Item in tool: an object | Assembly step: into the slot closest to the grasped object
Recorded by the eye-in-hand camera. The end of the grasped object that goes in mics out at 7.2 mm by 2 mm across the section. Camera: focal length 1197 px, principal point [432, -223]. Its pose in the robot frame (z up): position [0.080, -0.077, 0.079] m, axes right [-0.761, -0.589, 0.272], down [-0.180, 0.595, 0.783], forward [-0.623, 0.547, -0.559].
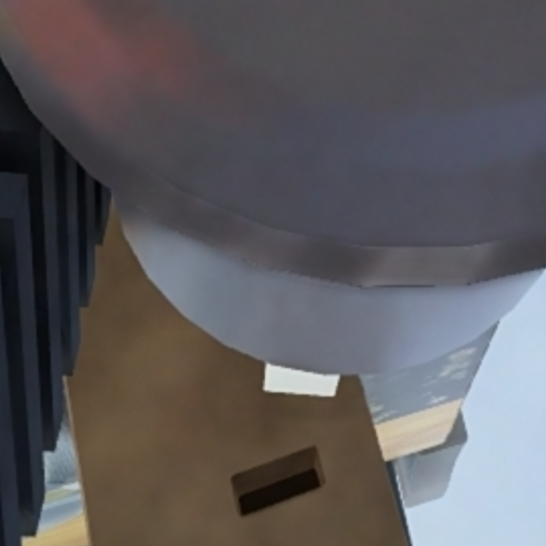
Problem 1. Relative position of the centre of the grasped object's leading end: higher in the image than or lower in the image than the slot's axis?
higher
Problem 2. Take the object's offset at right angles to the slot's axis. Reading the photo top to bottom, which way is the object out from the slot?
Toward the top
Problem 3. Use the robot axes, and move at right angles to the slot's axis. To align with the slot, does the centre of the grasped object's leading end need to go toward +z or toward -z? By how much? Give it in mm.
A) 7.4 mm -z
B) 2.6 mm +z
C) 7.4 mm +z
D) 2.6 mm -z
C
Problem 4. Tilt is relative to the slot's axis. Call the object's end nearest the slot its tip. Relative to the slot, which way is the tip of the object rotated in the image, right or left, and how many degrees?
Left, 3 degrees
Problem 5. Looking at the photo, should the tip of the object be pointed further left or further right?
It should be pointed further right.
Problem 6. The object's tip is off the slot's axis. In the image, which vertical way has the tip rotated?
Down
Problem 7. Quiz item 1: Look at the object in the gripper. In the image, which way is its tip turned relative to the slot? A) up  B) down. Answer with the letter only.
B
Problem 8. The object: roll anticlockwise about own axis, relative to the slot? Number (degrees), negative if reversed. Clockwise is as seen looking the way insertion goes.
-22
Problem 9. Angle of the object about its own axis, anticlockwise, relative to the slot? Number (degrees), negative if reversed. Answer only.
-22
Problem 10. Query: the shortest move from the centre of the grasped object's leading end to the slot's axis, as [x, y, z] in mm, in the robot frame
[3.2, 2.1, 7.4]
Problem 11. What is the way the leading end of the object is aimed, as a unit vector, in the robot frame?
[-0.48, 0.87, 0.06]
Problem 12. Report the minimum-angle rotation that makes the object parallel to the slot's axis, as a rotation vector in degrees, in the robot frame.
[-3, -2, 4]
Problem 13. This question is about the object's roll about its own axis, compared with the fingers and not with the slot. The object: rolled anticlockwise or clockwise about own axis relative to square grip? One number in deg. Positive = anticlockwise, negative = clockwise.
-2
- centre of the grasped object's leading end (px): [300, 383]
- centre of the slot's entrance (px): [278, 480]
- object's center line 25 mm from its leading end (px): [314, 304]
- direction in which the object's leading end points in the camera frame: [-0.13, 0.65, 0.75]
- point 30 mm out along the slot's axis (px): [270, 431]
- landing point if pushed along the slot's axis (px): [300, 390]
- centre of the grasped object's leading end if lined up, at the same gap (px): [277, 475]
